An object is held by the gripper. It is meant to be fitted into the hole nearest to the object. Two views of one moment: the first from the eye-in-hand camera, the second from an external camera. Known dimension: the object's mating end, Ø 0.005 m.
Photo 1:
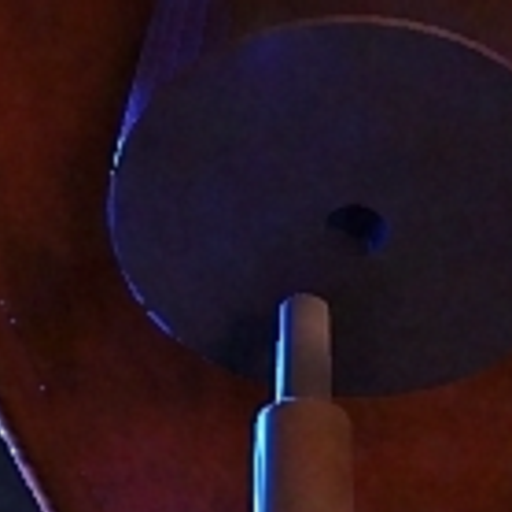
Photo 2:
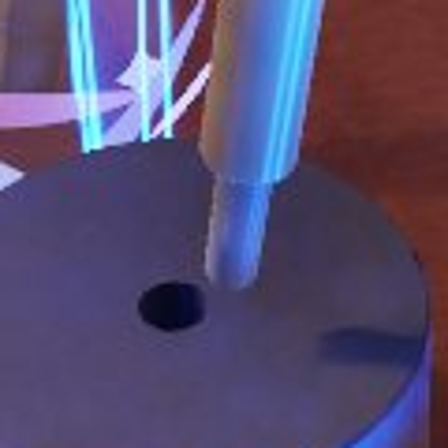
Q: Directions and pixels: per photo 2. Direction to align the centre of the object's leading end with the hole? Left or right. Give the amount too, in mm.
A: 5.5 mm left

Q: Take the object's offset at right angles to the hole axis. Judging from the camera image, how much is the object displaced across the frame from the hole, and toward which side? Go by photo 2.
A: 5.5 mm toward the right

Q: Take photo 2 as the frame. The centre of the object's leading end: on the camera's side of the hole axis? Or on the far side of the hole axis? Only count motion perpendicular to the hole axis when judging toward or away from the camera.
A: camera's side

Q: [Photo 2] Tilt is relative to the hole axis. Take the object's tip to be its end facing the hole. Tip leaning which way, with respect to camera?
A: Toward the camera.

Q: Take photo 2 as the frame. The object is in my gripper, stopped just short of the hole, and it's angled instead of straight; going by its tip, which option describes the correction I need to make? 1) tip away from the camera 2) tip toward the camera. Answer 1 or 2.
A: 1

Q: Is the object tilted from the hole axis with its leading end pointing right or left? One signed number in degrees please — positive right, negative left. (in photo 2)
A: -9

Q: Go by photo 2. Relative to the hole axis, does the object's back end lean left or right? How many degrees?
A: 9° right

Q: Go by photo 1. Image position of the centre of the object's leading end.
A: [304, 307]

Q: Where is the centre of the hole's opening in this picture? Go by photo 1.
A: [354, 231]

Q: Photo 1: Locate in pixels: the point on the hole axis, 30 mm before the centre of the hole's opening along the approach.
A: [358, 440]

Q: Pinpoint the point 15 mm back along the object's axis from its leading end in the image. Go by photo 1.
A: [304, 428]

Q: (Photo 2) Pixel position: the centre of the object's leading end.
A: [230, 274]

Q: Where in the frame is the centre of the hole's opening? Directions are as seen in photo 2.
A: [173, 306]

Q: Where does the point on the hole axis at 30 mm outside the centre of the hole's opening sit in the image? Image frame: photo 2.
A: [155, 67]

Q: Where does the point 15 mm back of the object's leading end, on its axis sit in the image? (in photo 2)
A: [248, 149]

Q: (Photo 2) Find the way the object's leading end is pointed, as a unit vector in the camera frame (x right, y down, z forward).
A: [-0.20, 0.73, 0.65]

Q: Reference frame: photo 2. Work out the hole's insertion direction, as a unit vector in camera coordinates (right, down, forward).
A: [-0.06, 0.69, 0.72]

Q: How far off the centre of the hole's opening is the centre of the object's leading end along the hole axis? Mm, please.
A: 7.3 mm

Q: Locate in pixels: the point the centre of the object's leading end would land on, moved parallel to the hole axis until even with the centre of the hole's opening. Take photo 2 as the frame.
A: [232, 328]

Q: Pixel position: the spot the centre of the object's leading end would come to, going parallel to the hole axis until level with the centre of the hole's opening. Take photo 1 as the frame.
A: [305, 263]

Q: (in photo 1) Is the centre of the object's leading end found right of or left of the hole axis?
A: left
